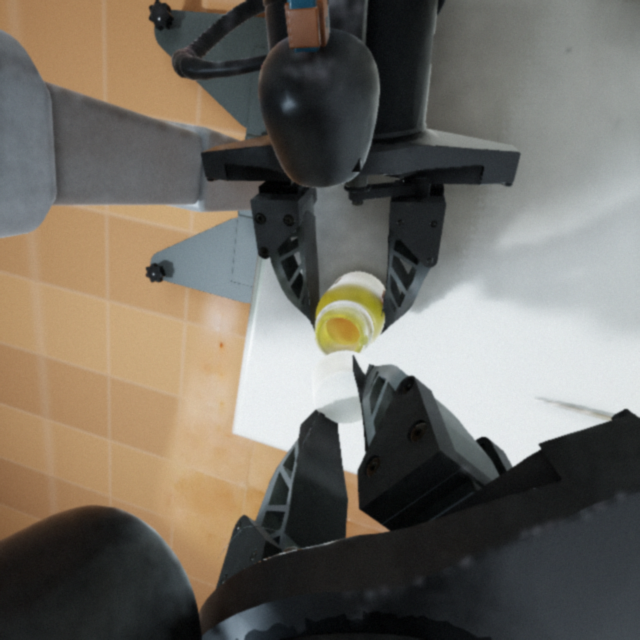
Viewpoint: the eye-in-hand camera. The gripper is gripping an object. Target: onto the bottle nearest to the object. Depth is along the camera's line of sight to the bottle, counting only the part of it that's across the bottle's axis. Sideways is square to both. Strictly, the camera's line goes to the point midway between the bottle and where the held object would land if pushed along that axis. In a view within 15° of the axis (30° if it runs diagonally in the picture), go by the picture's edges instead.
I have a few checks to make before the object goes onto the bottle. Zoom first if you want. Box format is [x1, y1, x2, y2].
[260, 270, 430, 440]
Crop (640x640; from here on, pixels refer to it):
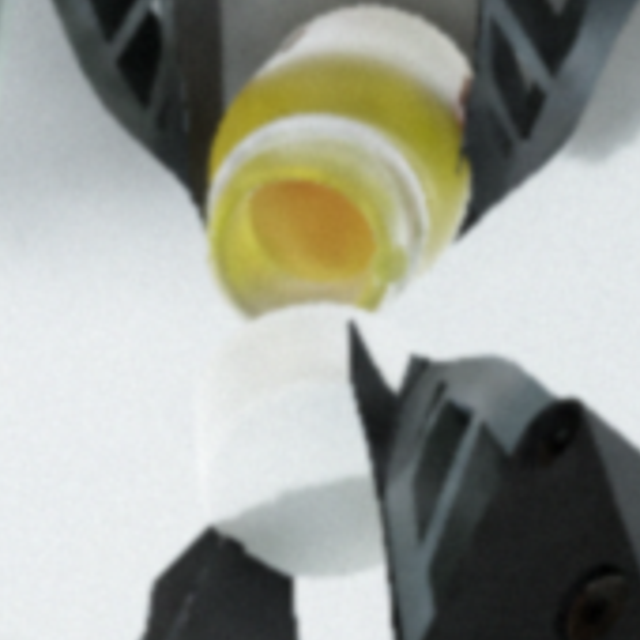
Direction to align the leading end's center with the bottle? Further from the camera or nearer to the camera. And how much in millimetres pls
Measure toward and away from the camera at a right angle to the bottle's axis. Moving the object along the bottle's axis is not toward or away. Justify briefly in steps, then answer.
Leading end at (314, 403), bottle at (304, 258)
Gap along the axis ≈ 10.6 mm
Pushed straight on, it lands at (327, 369)
Its miss has a component of 92.4 px further from the camera
Scale that way ≈ 6.69 px/mm
Offset = 92.4 / 6.69 = 13.8 mm
Final answer: 13.8 mm nearer
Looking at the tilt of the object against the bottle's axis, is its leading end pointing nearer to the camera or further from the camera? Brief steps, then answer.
Leading end at (314, 403)
10 mm back along its center line: (322, 451)
If it were straight, that would be at (301, 438)
The difference has a component of 5.7 px further from the camera
At about 7.09 px/mm, that's 5.7 / 7.09 = 0.8 mm
Its tail end leans asin(0.8 / 10) = 5° that way, so its leading end points nearer to the camera
Final answer: nearer
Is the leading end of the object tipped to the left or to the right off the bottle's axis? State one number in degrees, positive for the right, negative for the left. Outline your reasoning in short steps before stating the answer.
Leading end at (314, 403)
10 mm back along its center line: (322, 451)
If it were straight, that would be at (301, 438)
The difference has a component of 24.2 px to the right
At about 8.11 px/mm, that's 24.2 / 8.11 = 3.0 mm
Its tail end leans asin(3.0 / 10) = 17° that way, so its leading end points to the left
Final answer: -17
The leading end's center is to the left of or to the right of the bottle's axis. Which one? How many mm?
8.8 mm right
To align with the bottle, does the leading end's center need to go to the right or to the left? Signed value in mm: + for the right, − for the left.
-8.8
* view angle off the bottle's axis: 22 deg
